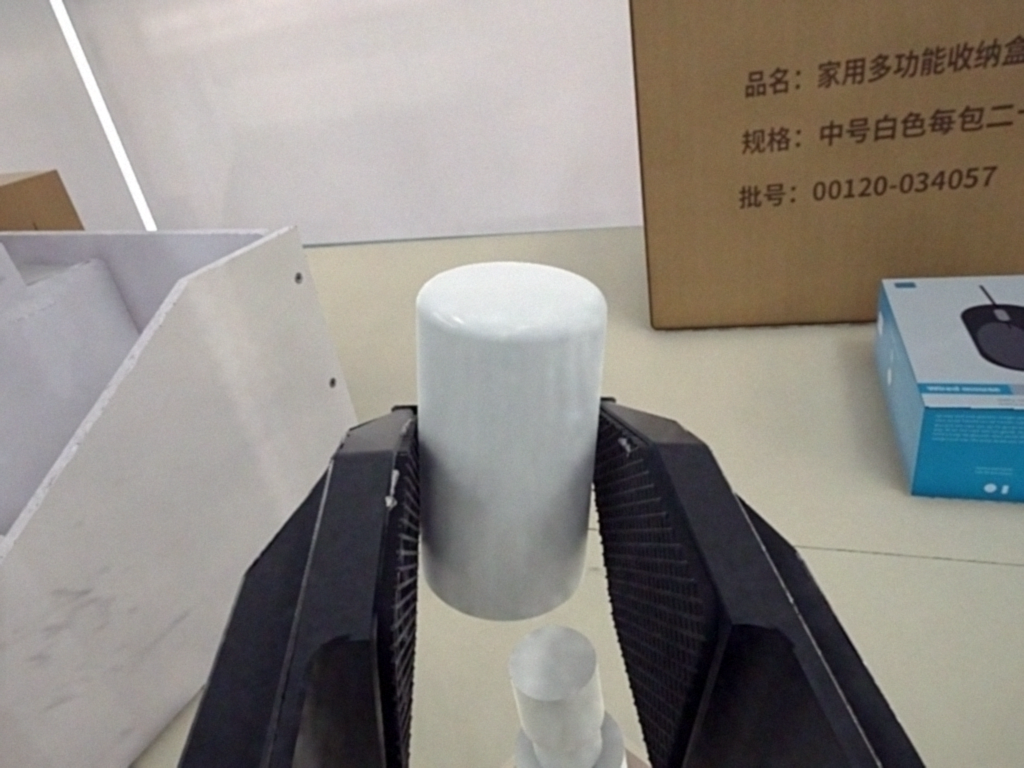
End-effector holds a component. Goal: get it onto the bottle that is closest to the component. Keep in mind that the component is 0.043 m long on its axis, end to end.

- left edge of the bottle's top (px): (507, 667)
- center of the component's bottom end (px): (503, 561)
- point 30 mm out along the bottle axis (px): (524, 515)
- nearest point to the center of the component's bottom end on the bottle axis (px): (532, 559)
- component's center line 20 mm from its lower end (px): (507, 446)
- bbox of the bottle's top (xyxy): [507, 622, 596, 697]
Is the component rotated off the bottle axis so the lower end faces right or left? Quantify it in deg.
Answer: 11 deg left
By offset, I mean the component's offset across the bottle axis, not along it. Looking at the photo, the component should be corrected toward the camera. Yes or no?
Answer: Yes
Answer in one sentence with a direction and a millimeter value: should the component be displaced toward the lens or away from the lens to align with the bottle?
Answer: It should be displaced 1 mm toward the lens.
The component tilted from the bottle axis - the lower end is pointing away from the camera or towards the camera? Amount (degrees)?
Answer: 1 deg towards
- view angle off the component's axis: 48 deg
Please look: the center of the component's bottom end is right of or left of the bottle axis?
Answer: left
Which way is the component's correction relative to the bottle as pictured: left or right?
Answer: Right
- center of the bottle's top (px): (551, 657)
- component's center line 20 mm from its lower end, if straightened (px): (479, 450)
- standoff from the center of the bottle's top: 22 mm
